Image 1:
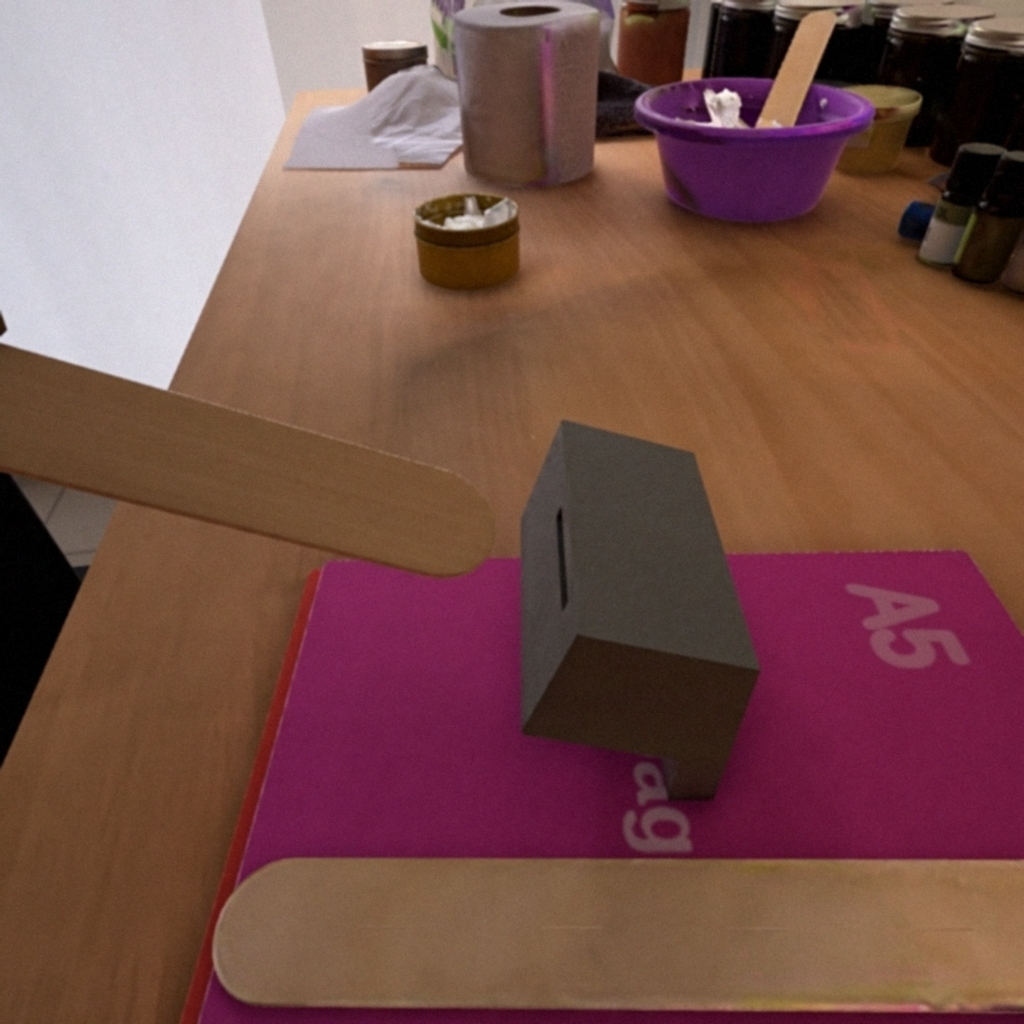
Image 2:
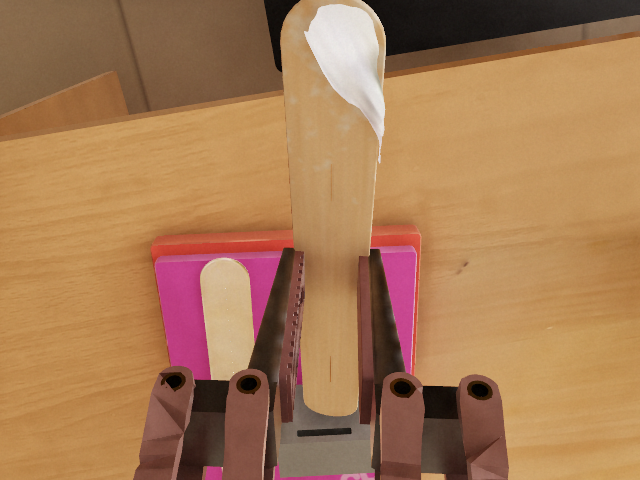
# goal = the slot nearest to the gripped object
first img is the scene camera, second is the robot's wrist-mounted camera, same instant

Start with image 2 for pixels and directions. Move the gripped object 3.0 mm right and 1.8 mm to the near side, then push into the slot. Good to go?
No. That move goes the wrong way. Tilt the gripped object's rear end 4 deg to the far side, pivoting on its leading end. Twist it 12 deg counterclockwise, as seen from its rear end. Move the gripped object 3.0 mm left and 1.8 mm to the near side. Then push it straight in.
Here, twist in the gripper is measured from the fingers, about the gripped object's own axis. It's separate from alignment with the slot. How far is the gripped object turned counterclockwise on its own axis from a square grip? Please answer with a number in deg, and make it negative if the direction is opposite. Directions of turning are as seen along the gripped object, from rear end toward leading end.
-6
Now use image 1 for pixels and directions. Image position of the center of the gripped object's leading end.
[494, 536]
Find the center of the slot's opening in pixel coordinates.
[561, 556]
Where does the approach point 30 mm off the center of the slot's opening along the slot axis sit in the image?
[418, 525]
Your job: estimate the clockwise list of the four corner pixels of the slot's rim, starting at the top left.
[561, 504], [568, 602], [561, 614], [556, 516]
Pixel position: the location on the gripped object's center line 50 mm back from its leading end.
[247, 468]
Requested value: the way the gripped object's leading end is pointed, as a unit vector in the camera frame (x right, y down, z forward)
[0.93, 0.27, 0.24]
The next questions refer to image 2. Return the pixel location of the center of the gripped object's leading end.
[330, 414]
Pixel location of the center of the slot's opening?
[324, 432]
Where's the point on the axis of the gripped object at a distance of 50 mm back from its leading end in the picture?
[331, 360]
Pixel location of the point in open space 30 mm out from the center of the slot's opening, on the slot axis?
[324, 399]
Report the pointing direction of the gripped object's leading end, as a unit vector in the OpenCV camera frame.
[0.00, 0.69, 0.72]
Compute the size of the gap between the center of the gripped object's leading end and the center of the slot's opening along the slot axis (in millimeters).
13.9 mm
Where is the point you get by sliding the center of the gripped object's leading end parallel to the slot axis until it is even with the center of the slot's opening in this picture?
[330, 429]
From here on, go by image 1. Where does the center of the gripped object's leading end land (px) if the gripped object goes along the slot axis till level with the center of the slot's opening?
[558, 550]
